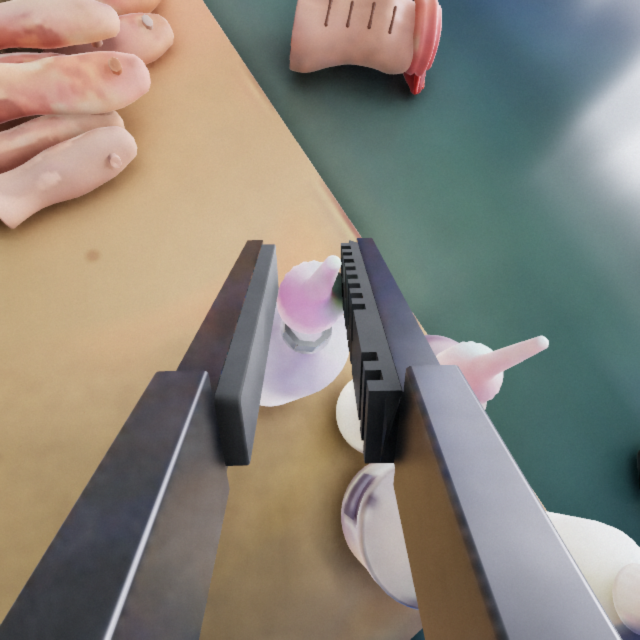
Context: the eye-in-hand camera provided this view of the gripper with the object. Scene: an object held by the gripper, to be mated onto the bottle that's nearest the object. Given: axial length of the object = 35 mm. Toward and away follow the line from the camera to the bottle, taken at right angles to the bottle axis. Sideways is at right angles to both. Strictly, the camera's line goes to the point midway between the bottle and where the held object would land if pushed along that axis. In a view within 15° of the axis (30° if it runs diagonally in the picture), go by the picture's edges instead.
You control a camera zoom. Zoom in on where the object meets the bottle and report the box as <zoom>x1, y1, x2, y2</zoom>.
<zoom>220, 190, 410, 380</zoom>
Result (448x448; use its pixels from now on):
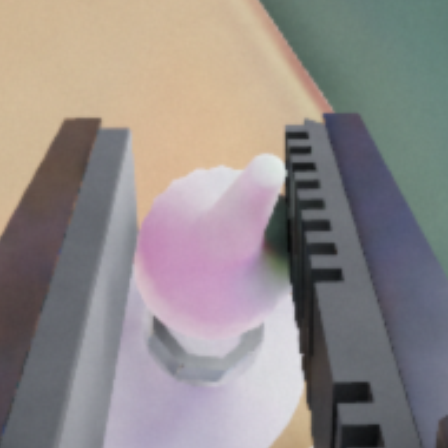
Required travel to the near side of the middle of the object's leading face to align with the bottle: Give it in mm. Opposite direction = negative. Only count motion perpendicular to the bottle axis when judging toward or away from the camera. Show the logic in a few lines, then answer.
Leading end at (209, 265), bottle at (208, 314)
Gap along the axis ≈ 2.2 mm
Pushed straight on, it lands at (206, 271)
Its miss has a component of 38.6 px to the far side
Scale that way ≈ 8.66 px/mm
Offset = 38.6 / 8.66 = 4.5 mm
Answer: 4.5
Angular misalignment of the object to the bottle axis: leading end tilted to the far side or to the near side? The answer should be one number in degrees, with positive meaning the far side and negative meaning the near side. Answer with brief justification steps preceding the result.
If it were straight, the object would be seen about 20° from end-on
It's seen about 13° from end-on
Its upper end leans 20 - 13 = 7° to the near side, so its leading end points to the far side
Answer: 7
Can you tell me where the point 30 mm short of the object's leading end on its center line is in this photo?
(251, 187)
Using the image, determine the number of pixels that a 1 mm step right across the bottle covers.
9.2
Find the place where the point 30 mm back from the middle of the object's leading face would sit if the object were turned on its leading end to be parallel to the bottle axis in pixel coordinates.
(260, 143)
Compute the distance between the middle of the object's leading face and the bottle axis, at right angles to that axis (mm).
4.9 mm
